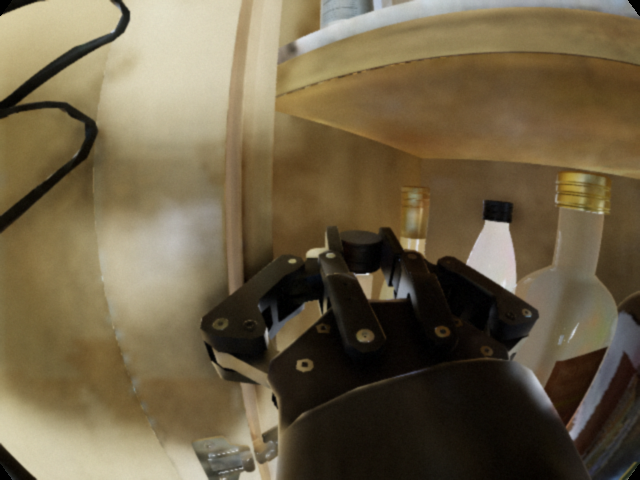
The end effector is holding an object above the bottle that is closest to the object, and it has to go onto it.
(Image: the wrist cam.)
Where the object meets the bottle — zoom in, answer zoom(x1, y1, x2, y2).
zoom(290, 200, 390, 300)
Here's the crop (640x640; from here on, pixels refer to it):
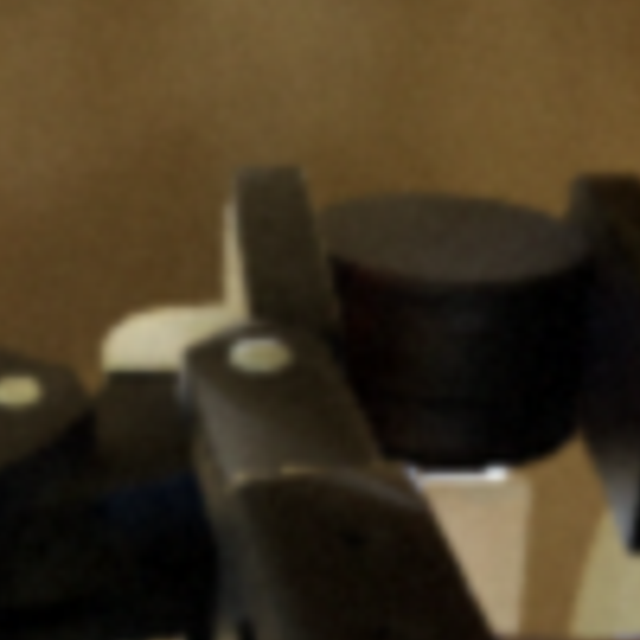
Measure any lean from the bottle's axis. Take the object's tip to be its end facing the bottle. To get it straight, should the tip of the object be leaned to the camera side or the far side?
Lean it 8° to the camera side.
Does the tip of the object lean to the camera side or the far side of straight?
It leans to the far side, by 8°.
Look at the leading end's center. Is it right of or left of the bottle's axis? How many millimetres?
right, 2 mm
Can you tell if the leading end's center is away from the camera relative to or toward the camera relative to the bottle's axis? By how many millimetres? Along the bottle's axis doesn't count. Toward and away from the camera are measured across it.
away, 2 mm
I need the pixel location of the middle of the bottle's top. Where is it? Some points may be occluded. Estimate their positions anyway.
(406, 481)
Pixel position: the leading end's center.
(432, 411)
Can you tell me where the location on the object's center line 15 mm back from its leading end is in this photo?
(443, 271)
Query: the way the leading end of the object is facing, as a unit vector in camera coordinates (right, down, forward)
[-0.02, 0.95, 0.32]
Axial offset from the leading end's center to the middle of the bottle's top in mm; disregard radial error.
7 mm
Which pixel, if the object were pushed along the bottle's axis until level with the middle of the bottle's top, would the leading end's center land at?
(428, 475)
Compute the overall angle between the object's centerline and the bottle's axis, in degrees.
8°
